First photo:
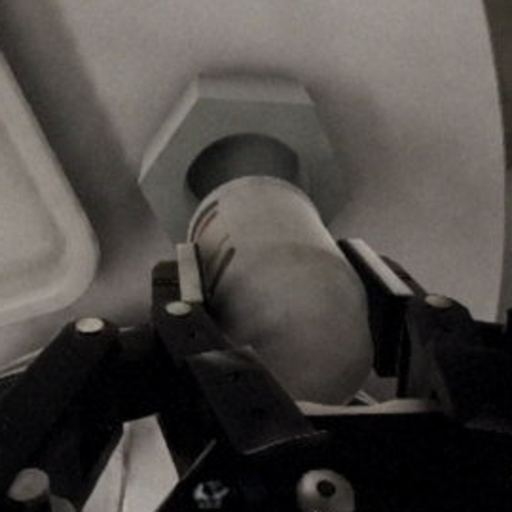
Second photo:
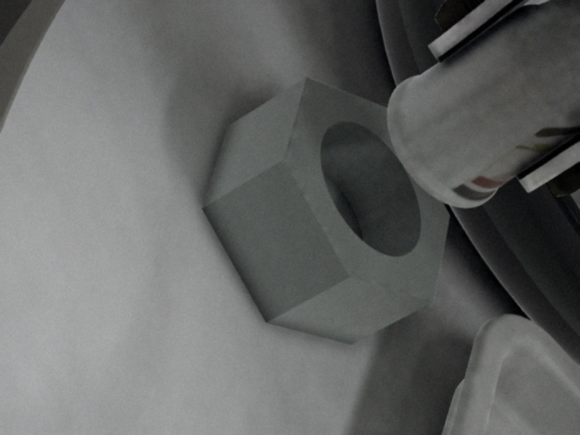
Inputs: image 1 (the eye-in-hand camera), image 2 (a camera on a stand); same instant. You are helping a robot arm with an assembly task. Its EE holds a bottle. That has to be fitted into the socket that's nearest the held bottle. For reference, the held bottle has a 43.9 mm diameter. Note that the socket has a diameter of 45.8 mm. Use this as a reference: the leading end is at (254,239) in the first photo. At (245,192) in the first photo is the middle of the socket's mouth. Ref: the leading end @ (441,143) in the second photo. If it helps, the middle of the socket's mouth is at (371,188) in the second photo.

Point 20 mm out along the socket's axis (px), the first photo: (249,218)
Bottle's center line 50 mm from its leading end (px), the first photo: (288,318)
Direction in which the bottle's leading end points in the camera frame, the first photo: [-0.03, -0.30, 0.95]
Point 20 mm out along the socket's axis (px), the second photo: (420,160)
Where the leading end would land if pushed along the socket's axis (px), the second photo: (375,181)
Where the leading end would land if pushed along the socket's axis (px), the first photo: (247,202)

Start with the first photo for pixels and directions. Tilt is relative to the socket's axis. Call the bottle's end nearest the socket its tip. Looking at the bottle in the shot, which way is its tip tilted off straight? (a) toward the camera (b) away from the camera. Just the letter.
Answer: b

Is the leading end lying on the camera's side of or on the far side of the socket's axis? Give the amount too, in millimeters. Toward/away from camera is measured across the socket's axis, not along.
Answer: Far side, 4 mm

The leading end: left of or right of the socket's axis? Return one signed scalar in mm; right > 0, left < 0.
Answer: 0

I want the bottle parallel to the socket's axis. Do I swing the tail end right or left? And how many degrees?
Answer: Left, 6°

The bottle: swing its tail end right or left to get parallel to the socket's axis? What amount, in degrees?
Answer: Left, 6°
